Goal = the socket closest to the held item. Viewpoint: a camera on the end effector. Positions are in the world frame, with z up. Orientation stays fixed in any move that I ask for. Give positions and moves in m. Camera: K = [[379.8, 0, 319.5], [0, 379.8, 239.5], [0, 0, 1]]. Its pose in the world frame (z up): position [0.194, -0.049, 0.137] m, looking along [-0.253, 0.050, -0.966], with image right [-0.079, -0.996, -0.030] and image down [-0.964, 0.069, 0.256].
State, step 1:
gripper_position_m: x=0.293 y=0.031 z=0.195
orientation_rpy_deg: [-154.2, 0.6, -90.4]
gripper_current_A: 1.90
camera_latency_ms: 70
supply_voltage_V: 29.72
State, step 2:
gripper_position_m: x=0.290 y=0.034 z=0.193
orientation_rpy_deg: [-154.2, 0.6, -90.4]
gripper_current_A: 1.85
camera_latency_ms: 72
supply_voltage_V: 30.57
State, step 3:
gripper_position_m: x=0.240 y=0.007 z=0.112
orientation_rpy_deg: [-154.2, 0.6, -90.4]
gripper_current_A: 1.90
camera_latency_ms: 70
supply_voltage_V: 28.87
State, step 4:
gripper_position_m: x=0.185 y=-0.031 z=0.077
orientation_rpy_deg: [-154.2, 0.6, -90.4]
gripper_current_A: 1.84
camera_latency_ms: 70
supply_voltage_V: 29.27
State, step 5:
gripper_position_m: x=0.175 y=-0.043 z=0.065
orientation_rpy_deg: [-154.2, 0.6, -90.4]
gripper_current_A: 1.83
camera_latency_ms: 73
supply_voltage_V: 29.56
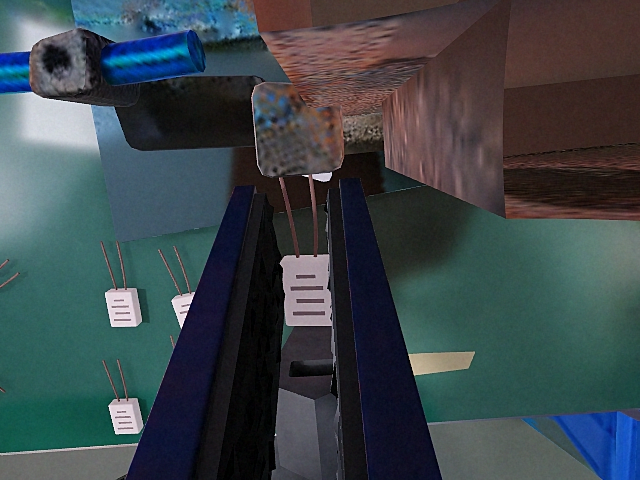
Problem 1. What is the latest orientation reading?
[-154.2, 0.6, -90.4]
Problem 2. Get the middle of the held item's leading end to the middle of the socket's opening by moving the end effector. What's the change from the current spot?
x=-0.013 y=0.000 z=-0.002
